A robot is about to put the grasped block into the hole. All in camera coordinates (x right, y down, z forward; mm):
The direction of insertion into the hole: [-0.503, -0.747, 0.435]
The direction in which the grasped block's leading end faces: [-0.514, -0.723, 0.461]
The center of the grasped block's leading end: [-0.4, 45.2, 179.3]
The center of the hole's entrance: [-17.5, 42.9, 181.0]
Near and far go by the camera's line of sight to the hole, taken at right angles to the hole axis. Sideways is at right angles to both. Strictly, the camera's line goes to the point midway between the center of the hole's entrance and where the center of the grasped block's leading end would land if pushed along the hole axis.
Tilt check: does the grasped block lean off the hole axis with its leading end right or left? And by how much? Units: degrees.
1° left

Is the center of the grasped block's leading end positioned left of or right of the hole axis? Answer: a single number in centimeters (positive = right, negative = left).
1.33

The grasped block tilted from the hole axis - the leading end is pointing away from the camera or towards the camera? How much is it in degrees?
2° away
